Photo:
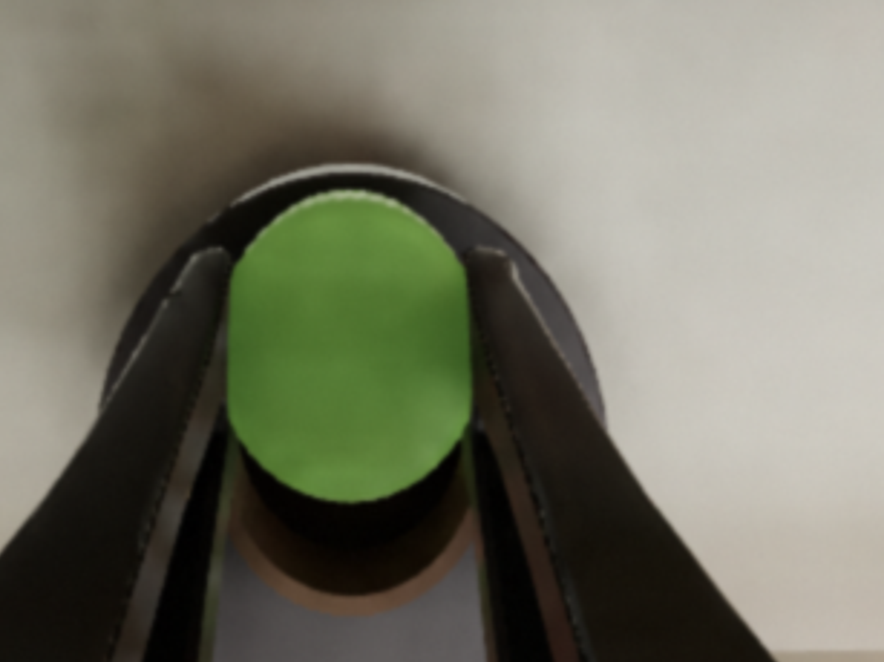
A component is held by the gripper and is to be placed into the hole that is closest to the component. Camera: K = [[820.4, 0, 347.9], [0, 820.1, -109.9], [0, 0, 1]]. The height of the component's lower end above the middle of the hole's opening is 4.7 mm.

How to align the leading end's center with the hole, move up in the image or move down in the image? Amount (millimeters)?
Down, 16.1 mm
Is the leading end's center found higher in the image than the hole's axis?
Yes
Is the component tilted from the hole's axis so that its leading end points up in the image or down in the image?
Down
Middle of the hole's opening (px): (352, 445)
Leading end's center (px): (348, 314)
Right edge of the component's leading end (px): (465, 313)
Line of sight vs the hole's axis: 18 degrees
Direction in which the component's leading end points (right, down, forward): [0.00, 0.32, 0.95]
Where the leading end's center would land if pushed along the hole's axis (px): (348, 306)
